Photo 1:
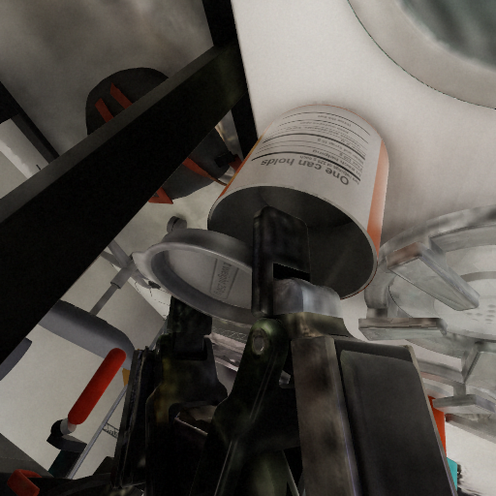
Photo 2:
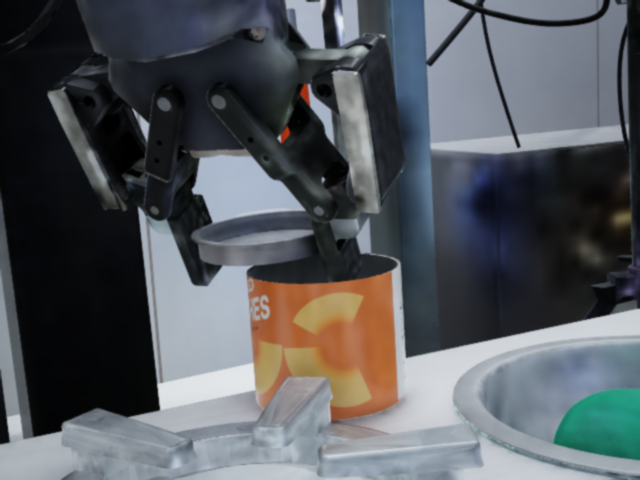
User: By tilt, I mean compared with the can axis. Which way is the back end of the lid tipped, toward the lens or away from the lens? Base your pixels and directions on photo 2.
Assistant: Toward the lens

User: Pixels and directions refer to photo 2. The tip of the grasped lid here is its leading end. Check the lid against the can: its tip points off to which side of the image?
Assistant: Right

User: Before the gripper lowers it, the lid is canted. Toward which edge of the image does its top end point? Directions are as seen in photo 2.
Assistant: Left

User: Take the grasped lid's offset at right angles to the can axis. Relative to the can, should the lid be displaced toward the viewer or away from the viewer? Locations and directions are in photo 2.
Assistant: Toward the viewer

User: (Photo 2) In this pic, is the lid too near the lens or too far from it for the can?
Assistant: Too far

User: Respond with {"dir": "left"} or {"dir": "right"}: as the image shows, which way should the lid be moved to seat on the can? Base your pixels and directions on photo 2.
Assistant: {"dir": "right"}

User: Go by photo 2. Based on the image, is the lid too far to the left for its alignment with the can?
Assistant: Yes
